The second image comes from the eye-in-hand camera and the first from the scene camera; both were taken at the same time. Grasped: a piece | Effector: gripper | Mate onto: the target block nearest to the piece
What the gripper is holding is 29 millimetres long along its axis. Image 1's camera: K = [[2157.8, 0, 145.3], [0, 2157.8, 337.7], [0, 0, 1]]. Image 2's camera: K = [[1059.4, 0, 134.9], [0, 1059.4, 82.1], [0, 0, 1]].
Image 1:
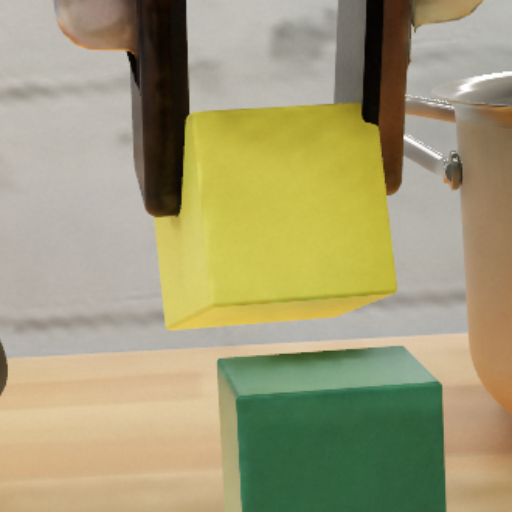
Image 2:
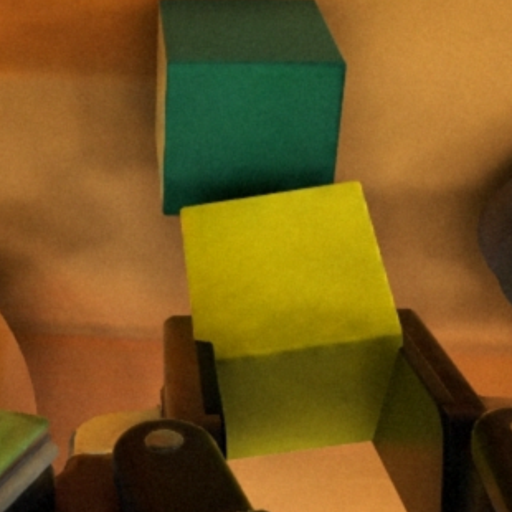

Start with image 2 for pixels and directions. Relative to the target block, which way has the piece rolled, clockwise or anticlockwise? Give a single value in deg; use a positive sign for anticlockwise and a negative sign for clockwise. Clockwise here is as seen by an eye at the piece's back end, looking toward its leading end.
11

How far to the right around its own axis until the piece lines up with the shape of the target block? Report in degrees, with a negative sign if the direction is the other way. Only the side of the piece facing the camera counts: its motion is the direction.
11

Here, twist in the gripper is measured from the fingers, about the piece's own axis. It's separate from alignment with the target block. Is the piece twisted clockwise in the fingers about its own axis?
no

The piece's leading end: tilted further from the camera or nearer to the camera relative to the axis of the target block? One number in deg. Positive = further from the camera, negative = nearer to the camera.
-16

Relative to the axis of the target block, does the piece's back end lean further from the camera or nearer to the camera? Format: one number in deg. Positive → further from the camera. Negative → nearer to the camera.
16

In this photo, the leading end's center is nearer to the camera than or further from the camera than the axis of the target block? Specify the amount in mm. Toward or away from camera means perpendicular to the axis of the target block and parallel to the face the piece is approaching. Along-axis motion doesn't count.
17.6 mm further

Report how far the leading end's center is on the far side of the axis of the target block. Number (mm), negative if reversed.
17.6
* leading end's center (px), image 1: x=278, y=312
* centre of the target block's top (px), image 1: x=324, y=369
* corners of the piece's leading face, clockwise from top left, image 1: x=164, y=331, x=212, y=307, x=399, y=292, x=337, y=317
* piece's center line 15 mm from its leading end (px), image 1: x=267, y=216
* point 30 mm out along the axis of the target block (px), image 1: x=315, y=165
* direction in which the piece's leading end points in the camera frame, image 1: [0.10, 0.99, -0.10]
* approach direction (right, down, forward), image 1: [0.06, 0.98, 0.18]
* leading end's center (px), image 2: x=276, y=248
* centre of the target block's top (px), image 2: x=252, y=142
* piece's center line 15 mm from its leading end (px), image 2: x=290, y=322
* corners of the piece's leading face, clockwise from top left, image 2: x=179, y=205, x=359, y=178, x=364, y=286, x=202, y=310
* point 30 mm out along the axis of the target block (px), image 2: x=278, y=246
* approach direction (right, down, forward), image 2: [-0.03, -0.44, 0.90]
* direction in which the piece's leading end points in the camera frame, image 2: [-0.05, -0.67, 0.74]
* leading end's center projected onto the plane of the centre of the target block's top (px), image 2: x=271, y=228
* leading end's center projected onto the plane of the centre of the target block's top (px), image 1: x=280, y=349
